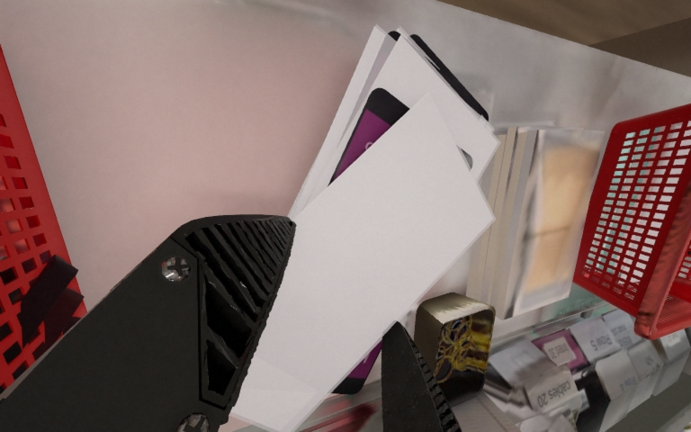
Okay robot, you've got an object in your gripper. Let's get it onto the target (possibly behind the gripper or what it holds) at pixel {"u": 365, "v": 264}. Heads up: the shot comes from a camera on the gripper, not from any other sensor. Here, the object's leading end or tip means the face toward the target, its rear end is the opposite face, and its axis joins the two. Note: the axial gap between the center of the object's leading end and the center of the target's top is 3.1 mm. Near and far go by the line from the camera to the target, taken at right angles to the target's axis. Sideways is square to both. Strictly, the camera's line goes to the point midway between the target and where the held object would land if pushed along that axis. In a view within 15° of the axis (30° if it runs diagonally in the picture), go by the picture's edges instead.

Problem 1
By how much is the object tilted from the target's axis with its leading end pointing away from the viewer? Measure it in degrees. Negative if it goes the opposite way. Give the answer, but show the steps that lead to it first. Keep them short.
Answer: If it were straight, the object would be seen about 36° from end-on
It's seen about 36° from end-on
Its rear end leans 36 - 36 = 0°
Answer: 0
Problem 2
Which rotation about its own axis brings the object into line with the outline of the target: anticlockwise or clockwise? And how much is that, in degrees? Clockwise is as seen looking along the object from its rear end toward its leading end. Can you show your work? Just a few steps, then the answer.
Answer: Across its leading end, its midline runs from (222, 408) to (465, 164)
Matched to the target, that would run from (282, 419) to (429, 120)
So it's rolled about 22° clockwise
Answer: 22 degrees anticlockwise
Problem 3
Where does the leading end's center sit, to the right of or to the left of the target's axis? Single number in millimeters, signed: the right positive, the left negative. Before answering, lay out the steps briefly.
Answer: Leading end at (351, 278), target at (365, 264)
Gap along the axis ≈ 3.1 mm
Pushed straight on, it lands at (349, 275)
Its miss has a component of 20.0 px to the left
Scale that way ≈ 1.89 px/mm
Offset = 20.0 / 1.89 = 10.6 mm
Answer: -10.6
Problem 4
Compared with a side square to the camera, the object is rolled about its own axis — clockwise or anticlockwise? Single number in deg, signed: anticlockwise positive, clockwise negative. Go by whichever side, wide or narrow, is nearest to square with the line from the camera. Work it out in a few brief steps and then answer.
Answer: Across its leading end, its midline runs from (222, 408) to (465, 164)
Square to the camera, that would run from (201, 397) to (472, 182)
So it's rolled about 8° anticlockwise
Answer: 8
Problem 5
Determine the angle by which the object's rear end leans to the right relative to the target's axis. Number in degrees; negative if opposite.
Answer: -1
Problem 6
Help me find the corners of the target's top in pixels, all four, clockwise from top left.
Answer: (375, 81), (476, 159), (358, 395), (234, 388)
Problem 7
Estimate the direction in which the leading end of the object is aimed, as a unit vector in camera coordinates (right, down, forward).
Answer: [-0.34, -0.24, 0.91]
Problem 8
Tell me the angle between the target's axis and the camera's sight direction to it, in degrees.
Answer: 35
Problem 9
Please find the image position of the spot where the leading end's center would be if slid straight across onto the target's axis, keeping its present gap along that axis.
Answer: (368, 266)
